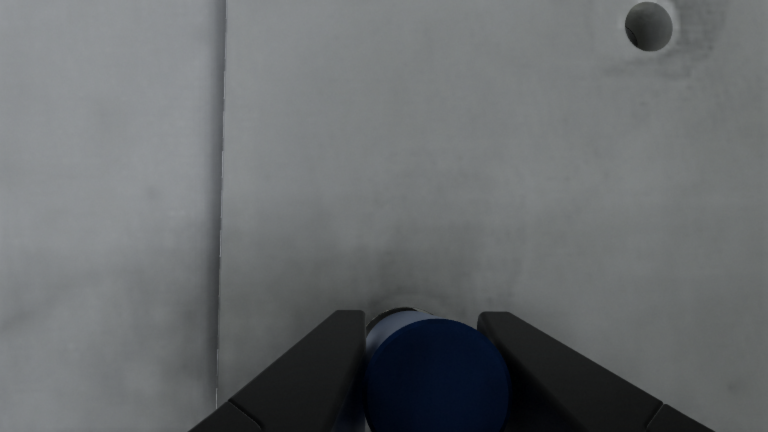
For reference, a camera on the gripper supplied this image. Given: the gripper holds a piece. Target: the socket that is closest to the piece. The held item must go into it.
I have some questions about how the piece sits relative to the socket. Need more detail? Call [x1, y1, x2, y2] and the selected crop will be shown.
[340, 142, 630, 432]
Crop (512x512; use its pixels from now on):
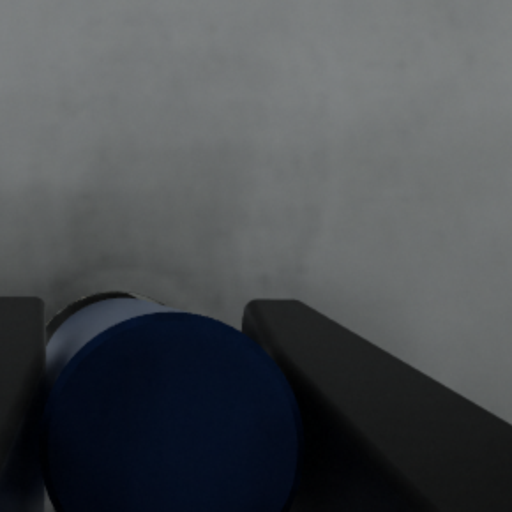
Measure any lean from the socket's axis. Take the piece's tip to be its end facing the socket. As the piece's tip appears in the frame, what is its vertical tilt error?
Tip tilted down
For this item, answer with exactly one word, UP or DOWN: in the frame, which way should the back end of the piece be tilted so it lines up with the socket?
DOWN
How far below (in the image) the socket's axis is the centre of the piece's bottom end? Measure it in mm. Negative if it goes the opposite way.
-0.2
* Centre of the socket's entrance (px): (116, 383)
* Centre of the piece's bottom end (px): (123, 383)
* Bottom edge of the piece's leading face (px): (123, 470)
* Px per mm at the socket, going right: 10.4
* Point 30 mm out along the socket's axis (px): (188, 429)
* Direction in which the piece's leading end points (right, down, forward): [-0.03, 0.10, 0.99]
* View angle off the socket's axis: 12.1 degrees
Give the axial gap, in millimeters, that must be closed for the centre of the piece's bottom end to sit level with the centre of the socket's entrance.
Unclear when looking along the axis: roughly 0 to 9 mm. A side view would settle it.
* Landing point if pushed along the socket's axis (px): (119, 381)
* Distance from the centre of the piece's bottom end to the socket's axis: 0.4 mm
